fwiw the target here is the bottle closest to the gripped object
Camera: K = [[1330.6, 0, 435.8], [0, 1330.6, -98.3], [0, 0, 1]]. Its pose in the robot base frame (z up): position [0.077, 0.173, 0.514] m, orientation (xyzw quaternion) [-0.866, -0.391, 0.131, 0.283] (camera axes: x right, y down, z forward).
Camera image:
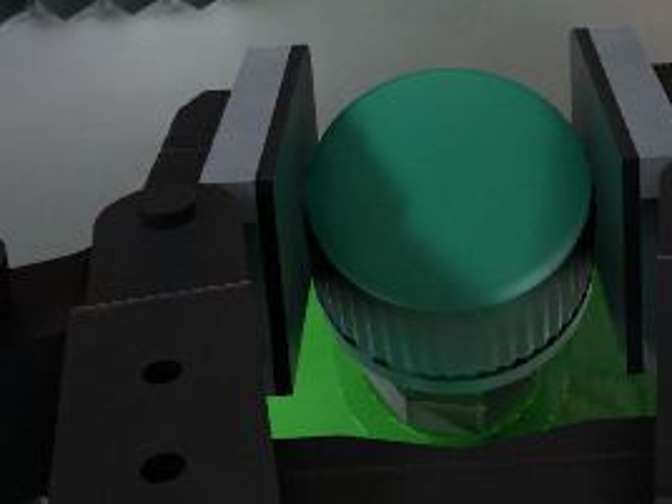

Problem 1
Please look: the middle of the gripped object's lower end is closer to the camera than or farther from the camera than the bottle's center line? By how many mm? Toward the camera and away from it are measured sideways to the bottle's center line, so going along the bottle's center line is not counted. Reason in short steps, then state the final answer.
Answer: Lower end at (452, 259), bottle at (453, 308)
Gap along the axis ≈ 26.2 mm
Pushed straight on, it lands at (451, 336)
Its miss has a component of 28.3 px closer to the camera
Scale that way ≈ 7.7 px/mm
Offset = 28.3 / 7.7 = 3.7 mm
Answer: 3.7 mm closer
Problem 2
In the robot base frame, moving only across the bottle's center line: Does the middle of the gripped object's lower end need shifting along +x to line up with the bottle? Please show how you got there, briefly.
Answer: Move right ≈ 0.2 mm, along [0.67, 0.74, 0.00]
Move farther from the camera ≈ 3.7 mm, along [-0.74, 0.67, 0.00]
x: 0.2 × 0.67 + 3.7 × -0.74 = -2.6 mm
Answer: no
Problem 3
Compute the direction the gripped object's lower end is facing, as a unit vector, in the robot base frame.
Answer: [0.14, -0.08, -0.99]
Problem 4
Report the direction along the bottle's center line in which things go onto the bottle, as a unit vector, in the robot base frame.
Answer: [0.00, 0.00, -1.00]
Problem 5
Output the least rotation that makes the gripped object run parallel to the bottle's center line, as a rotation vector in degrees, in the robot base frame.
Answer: [4, 8, 0]
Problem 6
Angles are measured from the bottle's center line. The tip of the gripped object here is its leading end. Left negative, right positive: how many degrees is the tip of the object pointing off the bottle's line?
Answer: 2°
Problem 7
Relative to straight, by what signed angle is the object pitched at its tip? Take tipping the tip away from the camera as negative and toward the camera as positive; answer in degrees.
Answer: +9°
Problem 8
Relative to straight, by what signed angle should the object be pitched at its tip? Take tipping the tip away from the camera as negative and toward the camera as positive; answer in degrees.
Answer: -9°
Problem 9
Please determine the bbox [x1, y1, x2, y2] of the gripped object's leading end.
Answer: [314, 143, 593, 394]
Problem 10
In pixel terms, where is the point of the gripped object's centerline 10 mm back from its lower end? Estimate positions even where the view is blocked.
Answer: (449, 211)
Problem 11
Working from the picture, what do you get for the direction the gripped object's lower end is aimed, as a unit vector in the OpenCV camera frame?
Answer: [0.04, 0.71, 0.70]
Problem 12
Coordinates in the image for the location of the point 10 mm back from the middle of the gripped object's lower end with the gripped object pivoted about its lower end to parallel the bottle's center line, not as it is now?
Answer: (453, 224)
